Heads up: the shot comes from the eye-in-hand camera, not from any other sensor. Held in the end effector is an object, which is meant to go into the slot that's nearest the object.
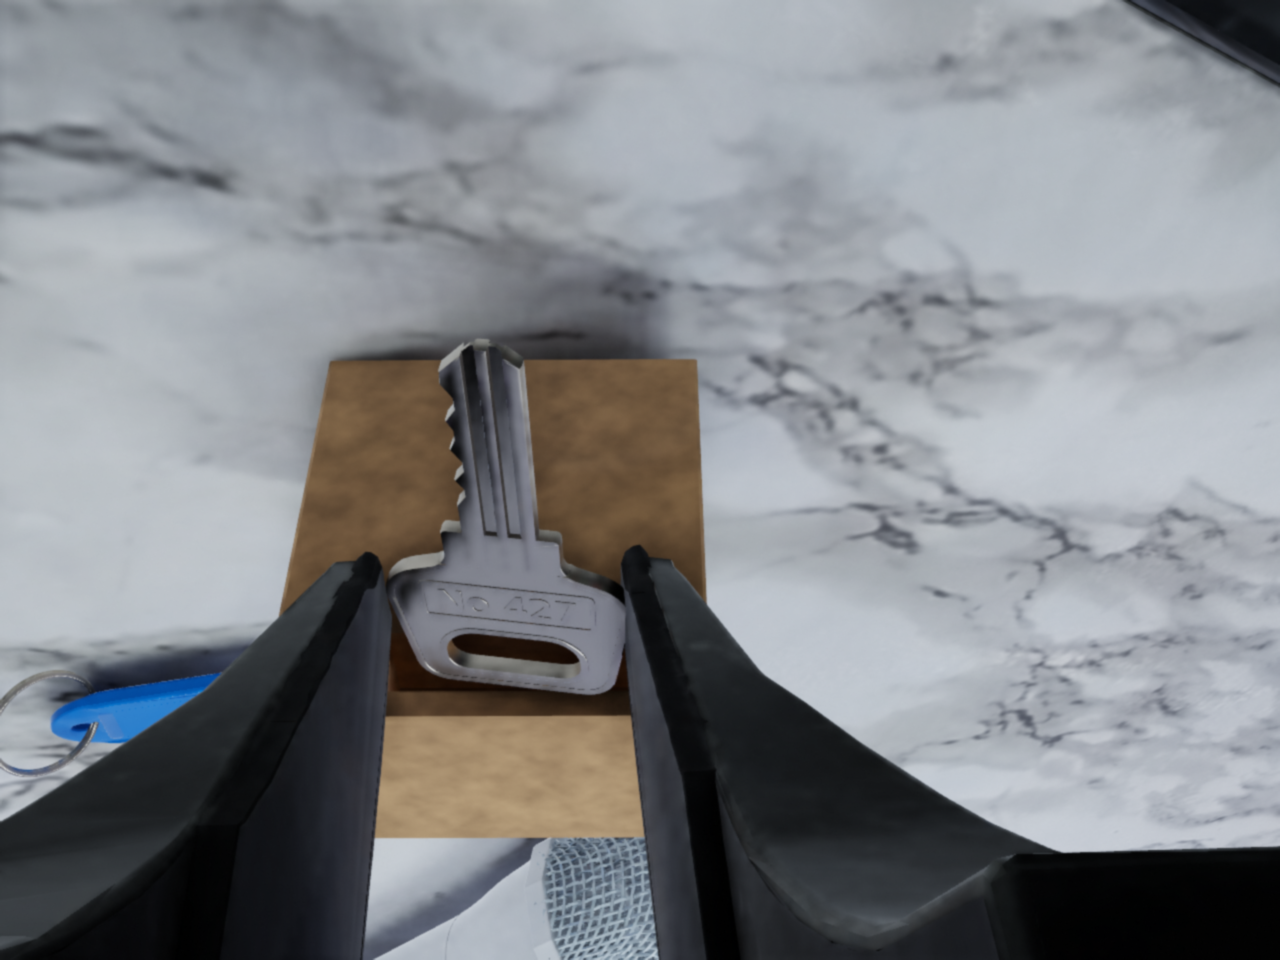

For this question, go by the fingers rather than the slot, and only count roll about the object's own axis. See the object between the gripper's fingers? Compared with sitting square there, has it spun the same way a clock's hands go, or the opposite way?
It has spun the same way as a clock's hands, by 11.1°.
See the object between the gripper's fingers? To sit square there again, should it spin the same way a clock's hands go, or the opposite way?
It should spin the opposite way to a clock's hands, by 11.1°.
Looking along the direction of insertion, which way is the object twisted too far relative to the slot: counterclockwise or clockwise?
clockwise
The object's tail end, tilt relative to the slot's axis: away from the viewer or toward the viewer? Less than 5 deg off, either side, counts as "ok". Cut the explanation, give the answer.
ok
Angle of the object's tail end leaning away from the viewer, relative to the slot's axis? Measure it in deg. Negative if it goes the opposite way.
1.4
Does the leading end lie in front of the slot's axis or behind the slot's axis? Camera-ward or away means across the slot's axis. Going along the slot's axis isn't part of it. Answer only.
in front
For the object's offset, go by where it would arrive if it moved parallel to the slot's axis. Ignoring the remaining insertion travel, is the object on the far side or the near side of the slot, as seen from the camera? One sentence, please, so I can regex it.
It is on the near side.
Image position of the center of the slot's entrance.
[513, 661]
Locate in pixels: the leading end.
[519, 680]
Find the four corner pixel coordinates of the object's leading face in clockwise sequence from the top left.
[430, 663], [612, 683], [609, 698], [426, 678]
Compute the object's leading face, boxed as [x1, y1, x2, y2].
[426, 663, 612, 698]
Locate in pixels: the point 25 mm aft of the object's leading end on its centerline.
[501, 540]
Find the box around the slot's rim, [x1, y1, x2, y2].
[374, 631, 648, 691]
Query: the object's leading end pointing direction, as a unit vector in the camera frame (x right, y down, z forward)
[0.00, 0.67, 0.75]
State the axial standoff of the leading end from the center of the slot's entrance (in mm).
2
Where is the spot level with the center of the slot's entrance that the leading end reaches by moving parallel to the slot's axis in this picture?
[520, 689]
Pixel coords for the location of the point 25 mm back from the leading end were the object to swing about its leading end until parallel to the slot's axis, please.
[501, 545]
